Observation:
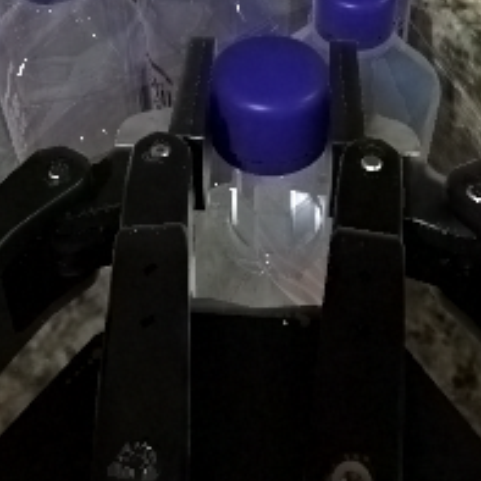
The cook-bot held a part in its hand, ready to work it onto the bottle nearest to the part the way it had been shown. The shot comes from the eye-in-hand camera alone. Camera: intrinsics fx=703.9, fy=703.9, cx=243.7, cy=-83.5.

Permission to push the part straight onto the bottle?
Not yet. Tilt the part's rear end 9° to the near side, pivoting on its leading end. Move the part 1.7 mm right. Then push it straight on.
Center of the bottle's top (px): (275, 176)
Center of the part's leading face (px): (269, 131)
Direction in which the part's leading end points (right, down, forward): [0.00, 0.89, 0.45]
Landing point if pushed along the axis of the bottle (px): (268, 175)
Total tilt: 9°
